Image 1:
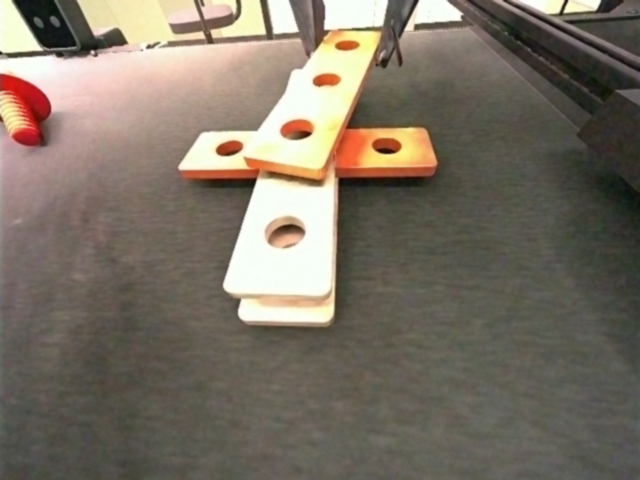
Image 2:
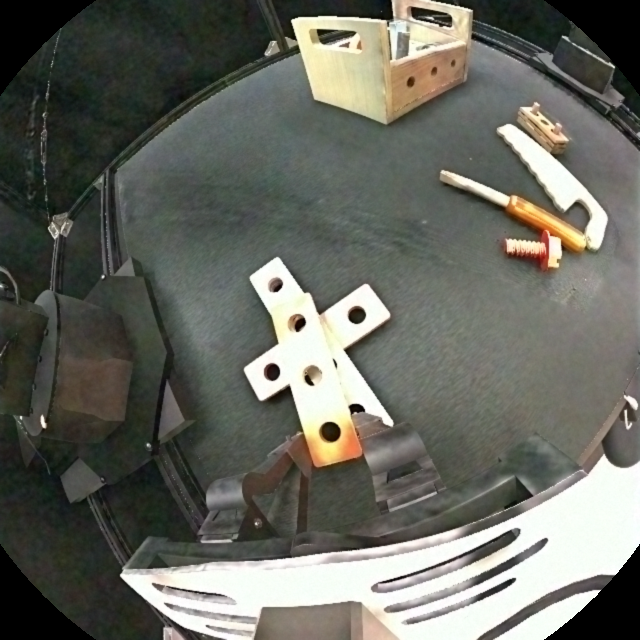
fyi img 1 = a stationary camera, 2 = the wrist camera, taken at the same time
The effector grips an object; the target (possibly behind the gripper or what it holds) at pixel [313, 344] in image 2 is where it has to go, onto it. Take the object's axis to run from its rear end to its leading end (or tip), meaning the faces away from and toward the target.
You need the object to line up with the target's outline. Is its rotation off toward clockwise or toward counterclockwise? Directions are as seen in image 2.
It's off toward clockwise.
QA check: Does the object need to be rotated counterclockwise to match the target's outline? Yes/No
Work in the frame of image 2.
Yes
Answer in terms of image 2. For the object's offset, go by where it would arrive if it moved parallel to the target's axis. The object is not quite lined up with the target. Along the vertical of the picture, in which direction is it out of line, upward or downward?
Downward
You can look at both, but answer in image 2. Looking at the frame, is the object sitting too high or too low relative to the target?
Too low
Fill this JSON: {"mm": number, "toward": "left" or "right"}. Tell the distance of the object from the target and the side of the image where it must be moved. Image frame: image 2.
{"mm": 2, "toward": "left"}
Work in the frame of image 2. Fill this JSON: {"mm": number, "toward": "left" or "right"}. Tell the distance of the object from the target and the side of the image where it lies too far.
{"mm": 2, "toward": "right"}
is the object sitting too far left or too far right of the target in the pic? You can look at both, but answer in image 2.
too far right
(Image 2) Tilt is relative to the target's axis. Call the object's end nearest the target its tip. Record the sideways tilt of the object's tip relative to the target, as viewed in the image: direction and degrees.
Right, 2°
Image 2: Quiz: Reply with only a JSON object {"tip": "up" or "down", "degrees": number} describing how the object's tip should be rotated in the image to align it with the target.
{"tip": "up", "degrees": 4}
